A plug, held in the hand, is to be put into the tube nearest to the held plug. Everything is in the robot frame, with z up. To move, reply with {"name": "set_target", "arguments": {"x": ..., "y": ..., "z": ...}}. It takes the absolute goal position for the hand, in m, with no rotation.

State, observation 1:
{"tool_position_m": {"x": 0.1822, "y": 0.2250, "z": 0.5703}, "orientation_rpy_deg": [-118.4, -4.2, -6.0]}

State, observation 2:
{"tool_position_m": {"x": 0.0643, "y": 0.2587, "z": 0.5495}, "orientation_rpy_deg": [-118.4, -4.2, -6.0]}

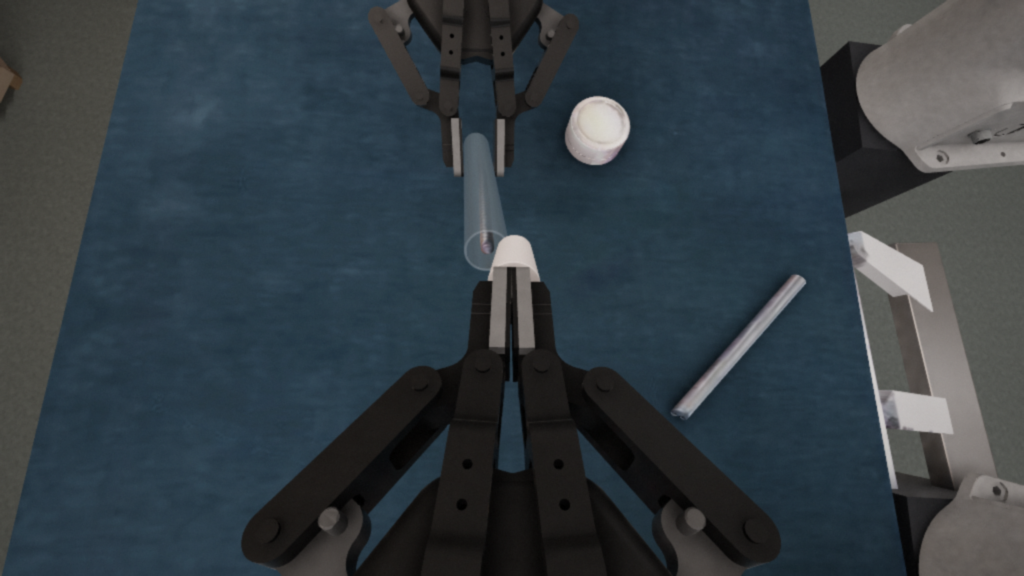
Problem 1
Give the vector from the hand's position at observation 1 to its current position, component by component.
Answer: {"x": -0.1179, "y": 0.0337, "z": -0.0208}
